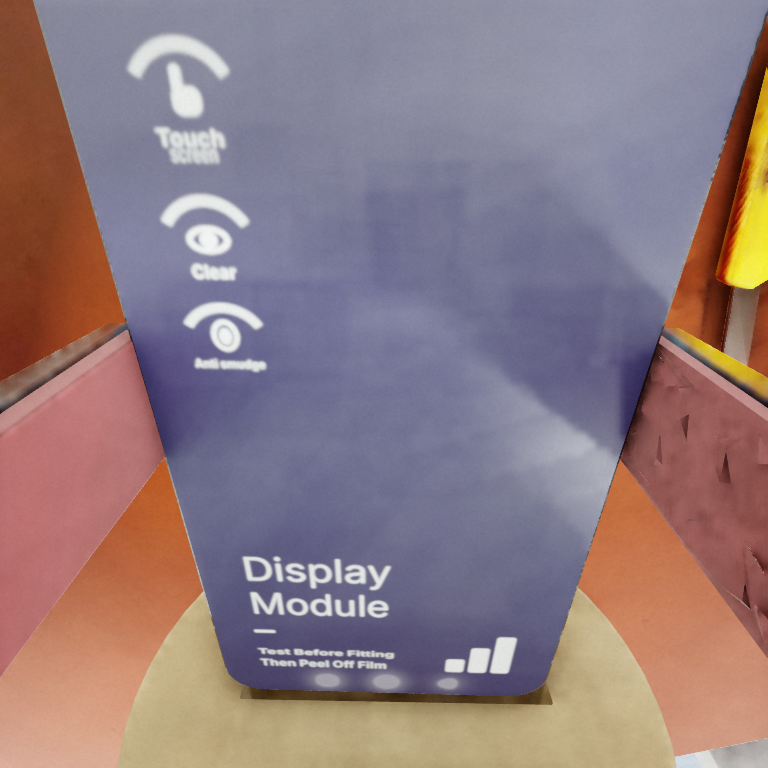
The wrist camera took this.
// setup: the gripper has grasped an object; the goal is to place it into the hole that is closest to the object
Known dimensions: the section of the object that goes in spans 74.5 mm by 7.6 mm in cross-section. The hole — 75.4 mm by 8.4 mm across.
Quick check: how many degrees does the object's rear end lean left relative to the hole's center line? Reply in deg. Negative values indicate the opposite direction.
0

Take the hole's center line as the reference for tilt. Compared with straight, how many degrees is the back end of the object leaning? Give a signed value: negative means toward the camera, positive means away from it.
-4°

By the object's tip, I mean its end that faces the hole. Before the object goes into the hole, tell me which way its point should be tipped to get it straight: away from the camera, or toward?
Toward

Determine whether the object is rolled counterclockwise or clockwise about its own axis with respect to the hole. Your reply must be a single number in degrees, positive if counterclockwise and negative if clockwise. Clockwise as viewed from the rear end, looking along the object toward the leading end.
0

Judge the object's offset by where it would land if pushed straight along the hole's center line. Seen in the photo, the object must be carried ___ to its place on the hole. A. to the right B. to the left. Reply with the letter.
A

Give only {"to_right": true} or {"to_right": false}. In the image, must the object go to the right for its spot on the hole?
{"to_right": true}

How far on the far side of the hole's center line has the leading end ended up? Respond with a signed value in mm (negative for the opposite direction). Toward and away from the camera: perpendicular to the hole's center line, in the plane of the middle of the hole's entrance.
0.0

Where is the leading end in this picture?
(385, 678)

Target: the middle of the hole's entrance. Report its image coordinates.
(395, 684)

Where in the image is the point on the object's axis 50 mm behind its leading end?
(388, 539)

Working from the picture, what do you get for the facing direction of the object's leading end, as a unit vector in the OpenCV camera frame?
[-0.01, 0.85, 0.53]

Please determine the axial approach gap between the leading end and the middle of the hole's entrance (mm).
2.2 mm

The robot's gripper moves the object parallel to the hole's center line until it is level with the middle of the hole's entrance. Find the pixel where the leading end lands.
(385, 684)
